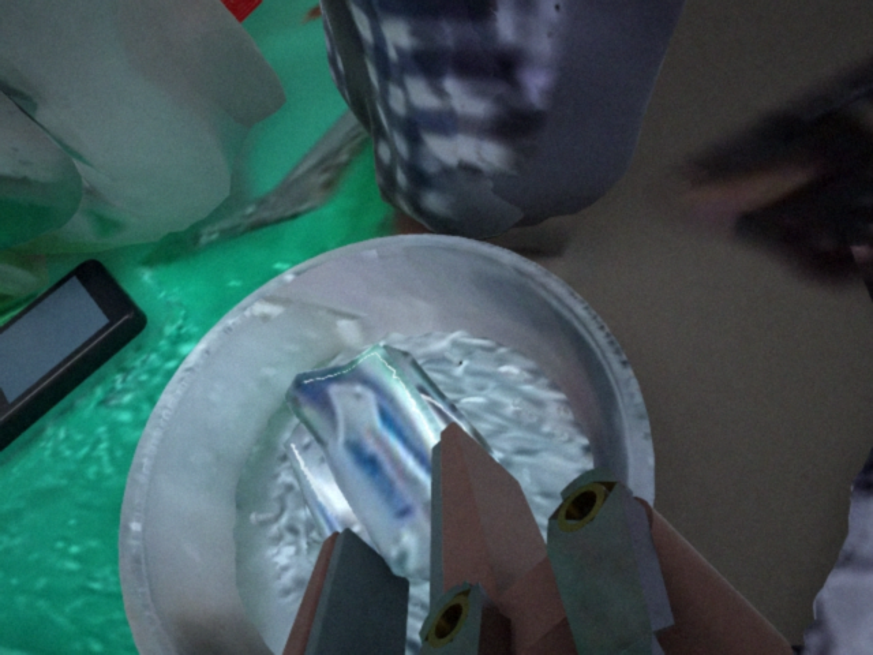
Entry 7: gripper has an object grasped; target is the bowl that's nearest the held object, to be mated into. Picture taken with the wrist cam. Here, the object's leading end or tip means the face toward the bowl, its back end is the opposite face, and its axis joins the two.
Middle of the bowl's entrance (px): [366, 449]
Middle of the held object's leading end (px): [395, 467]
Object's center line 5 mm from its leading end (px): [384, 463]
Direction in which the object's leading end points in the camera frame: [0.47, 0.33, 0.82]
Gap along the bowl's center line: 1.3 cm
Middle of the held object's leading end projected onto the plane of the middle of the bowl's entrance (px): [410, 484]
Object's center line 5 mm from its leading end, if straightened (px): [389, 459]
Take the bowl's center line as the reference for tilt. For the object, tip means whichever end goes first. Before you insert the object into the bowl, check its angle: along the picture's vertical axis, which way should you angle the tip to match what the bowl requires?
Down
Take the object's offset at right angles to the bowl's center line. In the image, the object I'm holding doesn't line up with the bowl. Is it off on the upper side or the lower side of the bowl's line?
lower
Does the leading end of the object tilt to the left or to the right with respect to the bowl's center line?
Right
